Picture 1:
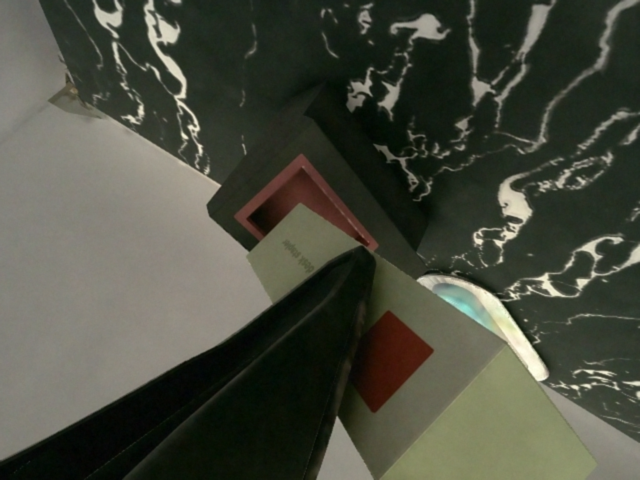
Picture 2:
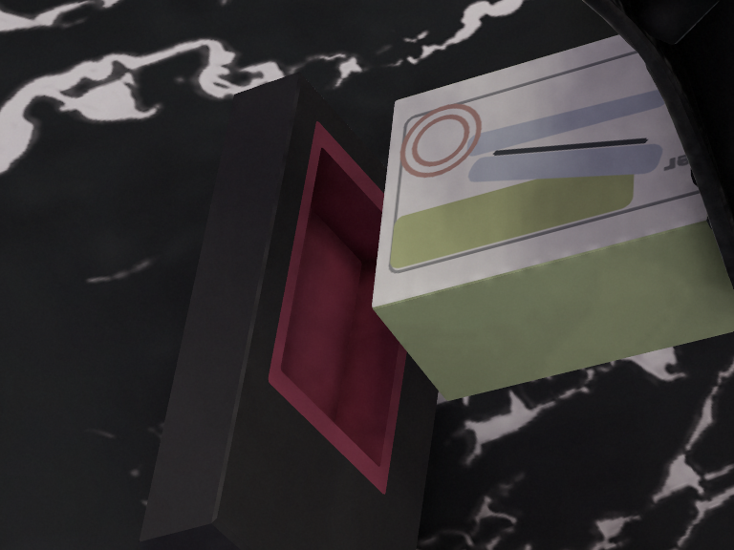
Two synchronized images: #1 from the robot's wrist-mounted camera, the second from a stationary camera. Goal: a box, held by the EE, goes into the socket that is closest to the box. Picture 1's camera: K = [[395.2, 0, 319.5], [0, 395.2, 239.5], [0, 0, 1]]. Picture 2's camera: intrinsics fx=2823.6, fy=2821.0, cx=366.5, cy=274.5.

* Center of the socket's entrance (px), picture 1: [312, 232]
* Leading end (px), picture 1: [312, 268]
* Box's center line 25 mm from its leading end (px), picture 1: [334, 291]
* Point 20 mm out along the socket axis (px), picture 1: [326, 248]
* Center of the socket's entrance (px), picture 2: [350, 305]
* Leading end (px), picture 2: [419, 249]
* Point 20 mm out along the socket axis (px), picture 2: [433, 280]
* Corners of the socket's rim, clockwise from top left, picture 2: [321, 146], [414, 246], [380, 468], [280, 369]
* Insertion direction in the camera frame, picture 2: [-0.83, 0.25, 0.50]
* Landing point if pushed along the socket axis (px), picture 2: [322, 278]
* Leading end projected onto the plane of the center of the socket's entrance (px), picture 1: [297, 247]
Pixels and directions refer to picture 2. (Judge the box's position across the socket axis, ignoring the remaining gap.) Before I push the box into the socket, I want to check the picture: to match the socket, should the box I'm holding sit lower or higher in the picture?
lower
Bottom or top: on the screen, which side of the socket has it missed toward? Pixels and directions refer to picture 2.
top
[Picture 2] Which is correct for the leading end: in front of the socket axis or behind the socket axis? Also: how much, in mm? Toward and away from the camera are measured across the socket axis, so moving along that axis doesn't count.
8 mm in front
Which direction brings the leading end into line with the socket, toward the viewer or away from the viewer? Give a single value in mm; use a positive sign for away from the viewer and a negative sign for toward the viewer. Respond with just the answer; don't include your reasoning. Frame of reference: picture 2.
8
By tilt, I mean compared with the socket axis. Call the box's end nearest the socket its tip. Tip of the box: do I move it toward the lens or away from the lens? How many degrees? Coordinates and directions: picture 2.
Away from the lens, 5°
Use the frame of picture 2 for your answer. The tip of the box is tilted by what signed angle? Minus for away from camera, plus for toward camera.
+5°
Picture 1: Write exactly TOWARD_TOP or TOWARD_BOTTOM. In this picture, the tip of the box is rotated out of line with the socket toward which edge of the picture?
TOWARD_BOTTOM
